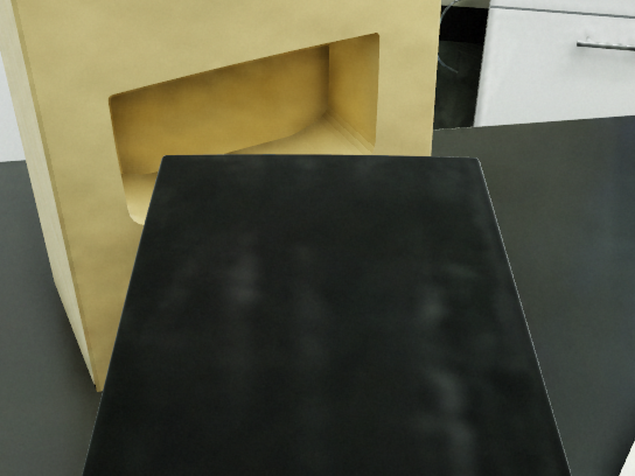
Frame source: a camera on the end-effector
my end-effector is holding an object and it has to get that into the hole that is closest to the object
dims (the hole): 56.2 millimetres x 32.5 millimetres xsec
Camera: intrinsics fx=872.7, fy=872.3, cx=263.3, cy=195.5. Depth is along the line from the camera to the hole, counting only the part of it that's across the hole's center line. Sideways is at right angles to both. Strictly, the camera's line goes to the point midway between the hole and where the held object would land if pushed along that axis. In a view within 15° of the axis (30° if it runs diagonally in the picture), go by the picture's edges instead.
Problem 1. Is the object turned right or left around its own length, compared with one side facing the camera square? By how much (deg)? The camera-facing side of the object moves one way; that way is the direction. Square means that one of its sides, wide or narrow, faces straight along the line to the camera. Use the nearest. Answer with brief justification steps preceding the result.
Across its leading end, its midline runs from [169, 221] to [469, 223]
Square to the camera, that would run from [169, 222] to [469, 222]
So it's rolled about 0°
Answer: 0°

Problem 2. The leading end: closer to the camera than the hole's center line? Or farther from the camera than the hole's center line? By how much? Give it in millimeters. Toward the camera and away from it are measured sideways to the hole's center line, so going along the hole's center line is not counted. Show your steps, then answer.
Leading end at [318, 222], hole at [255, 134]
Gap along the axis ≈ 27.7 mm
Pushed straight in, it lands at [255, 152]
Its miss has a component of 13.3 px farther from the camera
Scale that way ≈ 4.0 px/mm
Offset = 13.3 / 4.0 = 3.3 mm
Answer: 3.3 mm farther

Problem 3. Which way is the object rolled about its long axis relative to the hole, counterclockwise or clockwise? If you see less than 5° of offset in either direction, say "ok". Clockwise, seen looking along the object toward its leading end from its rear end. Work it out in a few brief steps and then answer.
Across its leading end, its midline runs from [169, 221] to [469, 223]
Matched to the hole, that would run from [169, 223] to [470, 221]
So it's rolled about 1° clockwise
Answer: ok

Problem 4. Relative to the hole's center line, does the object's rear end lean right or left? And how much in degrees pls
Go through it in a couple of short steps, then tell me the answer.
Leading end at [318, 222]
50 mm back along its center line: [318, 449]
If it were straight, that would be at [487, 415]
The difference has a component of 146.2 px left
At about 7.55 px/mm, that's 146.2 / 7.55 = 19.4 mm
Its rear end leans asin(19.4 / 50) = 23° that way, so its leading end points right
Answer: 23° left

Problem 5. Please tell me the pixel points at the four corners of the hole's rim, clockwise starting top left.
[106, 93], [379, 30], [376, 168], [131, 239]

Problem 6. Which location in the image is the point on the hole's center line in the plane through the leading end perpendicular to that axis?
[318, 203]
